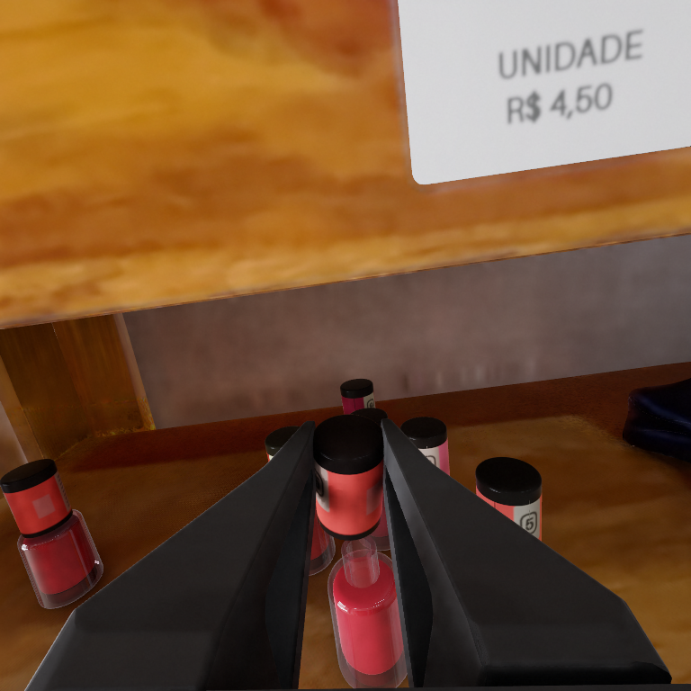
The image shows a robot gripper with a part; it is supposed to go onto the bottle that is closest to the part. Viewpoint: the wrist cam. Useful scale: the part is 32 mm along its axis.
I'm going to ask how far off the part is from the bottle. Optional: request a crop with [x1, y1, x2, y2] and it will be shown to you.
[190, 370, 500, 680]
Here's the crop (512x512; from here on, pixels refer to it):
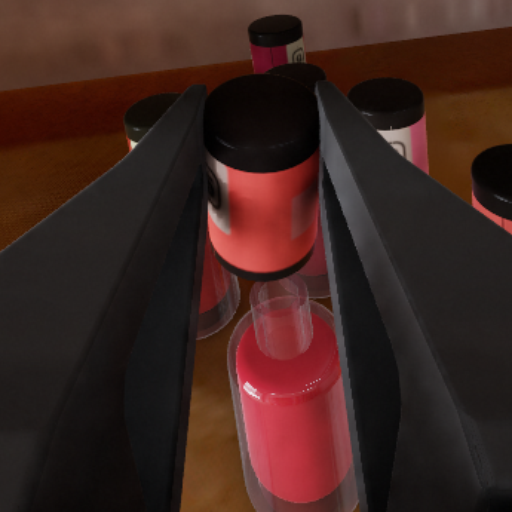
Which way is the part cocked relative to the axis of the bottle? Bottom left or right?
Left
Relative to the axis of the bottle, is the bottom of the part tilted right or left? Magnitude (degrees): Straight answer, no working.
Left, 6 degrees
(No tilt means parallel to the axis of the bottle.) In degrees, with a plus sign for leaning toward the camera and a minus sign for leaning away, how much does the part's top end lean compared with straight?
+10°
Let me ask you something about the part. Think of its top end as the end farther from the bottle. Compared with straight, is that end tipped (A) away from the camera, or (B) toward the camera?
B
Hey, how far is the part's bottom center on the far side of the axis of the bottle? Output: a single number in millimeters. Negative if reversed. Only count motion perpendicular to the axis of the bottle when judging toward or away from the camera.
-7.4
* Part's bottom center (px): (263, 233)
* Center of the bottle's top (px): (278, 293)
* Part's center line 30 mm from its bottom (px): (261, 113)
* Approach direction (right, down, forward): [0.13, 0.96, 0.25]
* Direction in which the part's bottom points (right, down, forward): [0.01, 0.91, 0.41]
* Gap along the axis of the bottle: 21.9 mm
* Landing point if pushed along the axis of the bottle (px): (276, 321)
